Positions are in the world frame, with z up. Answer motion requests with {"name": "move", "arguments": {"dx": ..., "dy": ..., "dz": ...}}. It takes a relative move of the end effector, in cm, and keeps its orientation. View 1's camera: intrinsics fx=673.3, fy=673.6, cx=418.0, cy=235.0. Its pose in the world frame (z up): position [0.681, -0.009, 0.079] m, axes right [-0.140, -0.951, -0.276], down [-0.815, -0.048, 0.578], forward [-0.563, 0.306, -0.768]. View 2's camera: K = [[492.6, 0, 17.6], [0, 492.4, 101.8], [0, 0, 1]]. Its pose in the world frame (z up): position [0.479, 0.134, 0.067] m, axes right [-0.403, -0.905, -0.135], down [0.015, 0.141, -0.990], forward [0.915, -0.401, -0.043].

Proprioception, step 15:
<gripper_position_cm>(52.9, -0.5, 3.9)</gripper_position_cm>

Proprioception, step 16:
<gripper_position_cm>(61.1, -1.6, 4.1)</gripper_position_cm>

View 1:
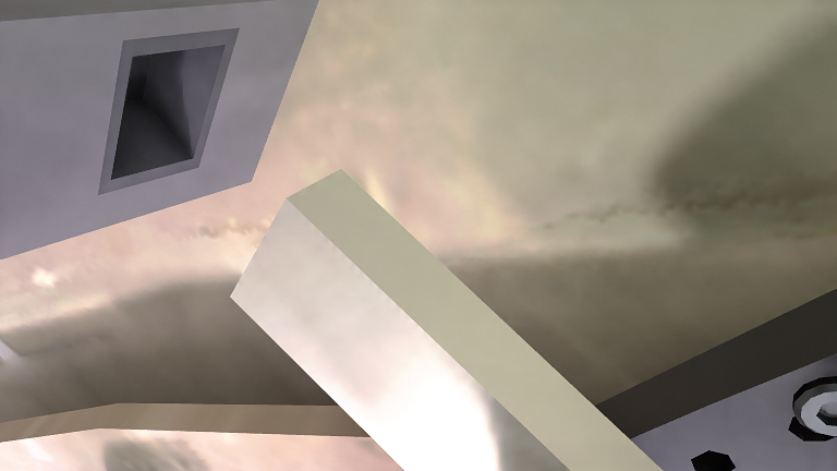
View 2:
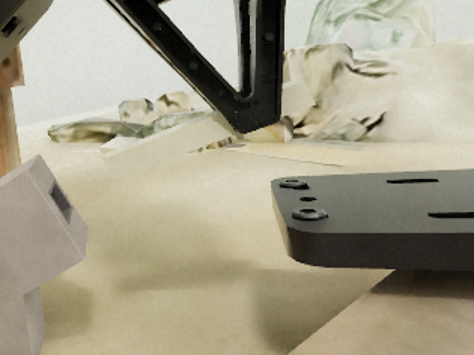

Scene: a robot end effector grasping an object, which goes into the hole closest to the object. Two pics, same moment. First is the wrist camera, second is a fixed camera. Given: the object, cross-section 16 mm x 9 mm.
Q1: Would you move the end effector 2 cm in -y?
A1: {"name": "move", "arguments": {"dx": 0.0, "dy": -2.0, "dz": 0.0}}
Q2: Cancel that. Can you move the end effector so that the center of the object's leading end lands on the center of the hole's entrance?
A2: {"name": "move", "arguments": {"dx": 0.9, "dy": 1.9, "dz": -1.1}}
